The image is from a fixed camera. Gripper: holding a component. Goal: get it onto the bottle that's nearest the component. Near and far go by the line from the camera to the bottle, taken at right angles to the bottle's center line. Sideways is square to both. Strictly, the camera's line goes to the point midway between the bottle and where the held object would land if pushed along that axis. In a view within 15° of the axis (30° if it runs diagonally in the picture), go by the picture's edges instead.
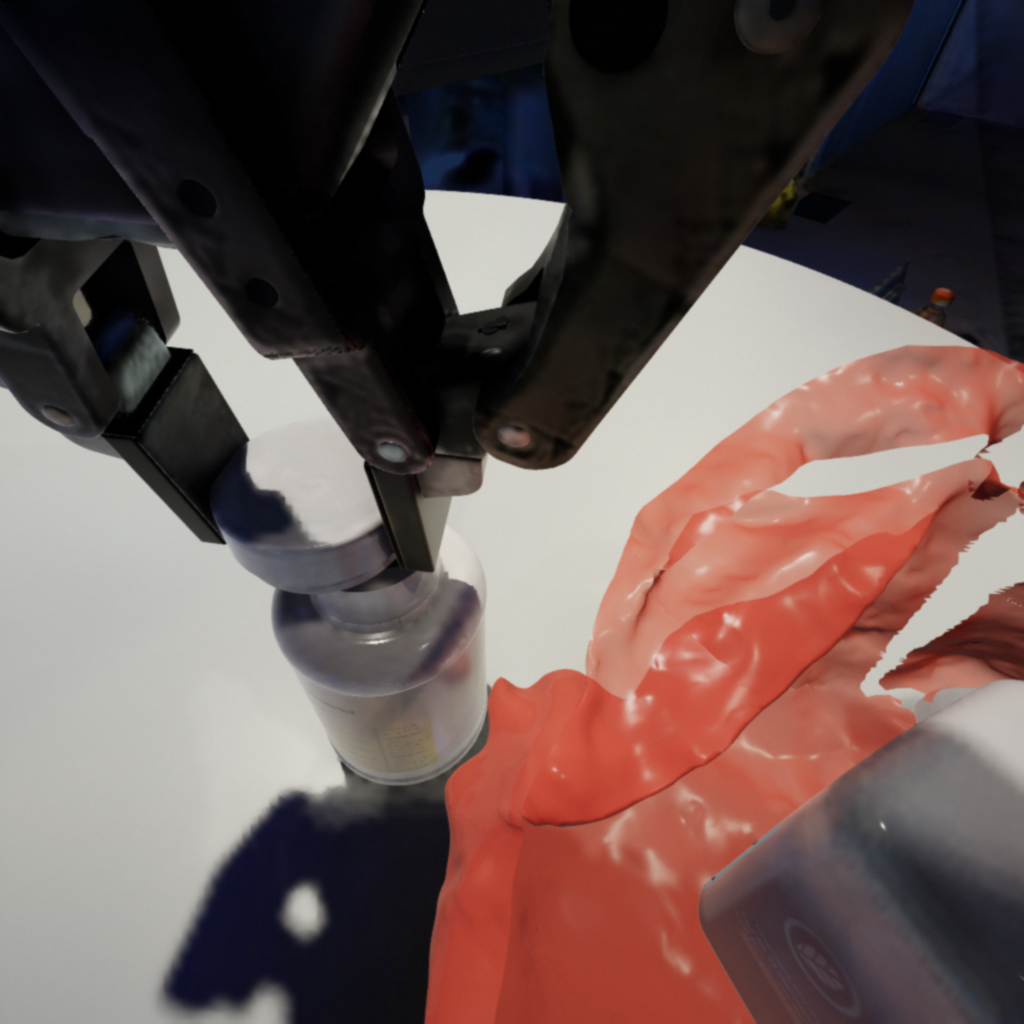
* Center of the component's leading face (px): (328, 527)
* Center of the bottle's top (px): (367, 536)
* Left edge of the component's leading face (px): (242, 548)
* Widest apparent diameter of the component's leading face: 171 px
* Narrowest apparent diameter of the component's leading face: 117 px
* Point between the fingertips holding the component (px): (333, 520)
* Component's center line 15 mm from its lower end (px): (314, 478)
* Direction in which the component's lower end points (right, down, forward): [-0.04, 0.69, 0.72]
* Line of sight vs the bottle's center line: 42 degrees
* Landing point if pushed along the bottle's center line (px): (334, 544)
